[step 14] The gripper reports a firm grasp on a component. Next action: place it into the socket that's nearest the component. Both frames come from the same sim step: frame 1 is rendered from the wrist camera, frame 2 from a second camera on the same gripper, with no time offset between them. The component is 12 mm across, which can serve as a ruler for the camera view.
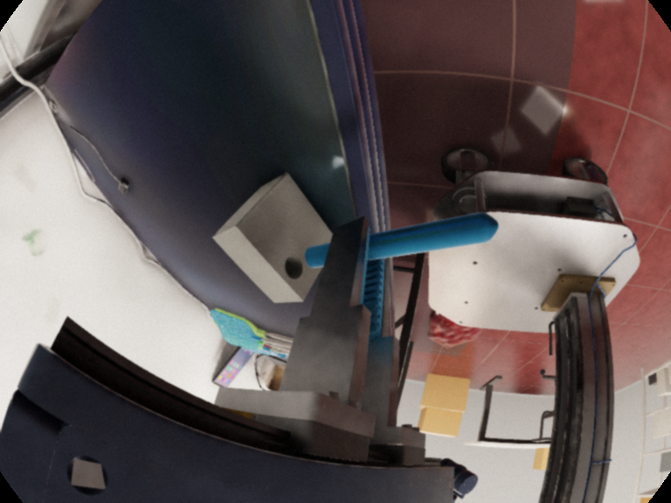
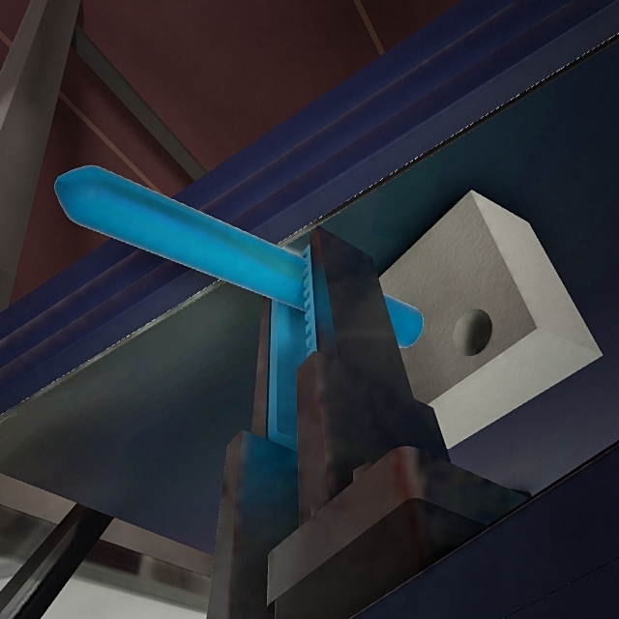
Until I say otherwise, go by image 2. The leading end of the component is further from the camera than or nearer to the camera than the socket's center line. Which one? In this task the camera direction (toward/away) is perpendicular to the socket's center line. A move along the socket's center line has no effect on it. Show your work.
Image 2: leading end at (407,327), socket at (471,332)
Image 1: leading end at (312,257), socket at (294,267)
Let g be the gap along the axis, d the offset away from image 2's camera, and s the offset downward in image 2
s ≈ 5.1 mm
In image 2 it looks 16.4 mm out along the axis: 0.68 g + 0.73 d - 0.02 s = 16.4
In image 1 it looks -3.7 mm across the axis (down is positive): -0.98 d - 0.2 s = -3.7
Solving: g = 21.3 mm, d = 2.7 mm
So: further

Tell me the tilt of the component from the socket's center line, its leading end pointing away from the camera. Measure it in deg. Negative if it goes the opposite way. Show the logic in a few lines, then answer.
If it were straight, the component would be seen about 49° from end-on
It's seen about 48° from end-on
Its back end leans 49 - 48 = 1° nearer to the camera, so its leading end points further from the camera
So: 1
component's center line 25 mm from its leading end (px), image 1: (349,250)
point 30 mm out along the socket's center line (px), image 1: (330,260)
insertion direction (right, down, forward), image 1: [-0.76, 0.16, 0.64]
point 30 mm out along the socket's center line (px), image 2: (397,303)
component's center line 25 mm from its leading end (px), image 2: (339,299)
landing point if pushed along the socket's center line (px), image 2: (459,346)
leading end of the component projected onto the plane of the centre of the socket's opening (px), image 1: (287,262)

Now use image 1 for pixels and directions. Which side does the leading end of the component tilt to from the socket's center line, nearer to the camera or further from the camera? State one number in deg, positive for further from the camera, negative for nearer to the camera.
-2

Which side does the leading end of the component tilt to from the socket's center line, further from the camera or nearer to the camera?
nearer
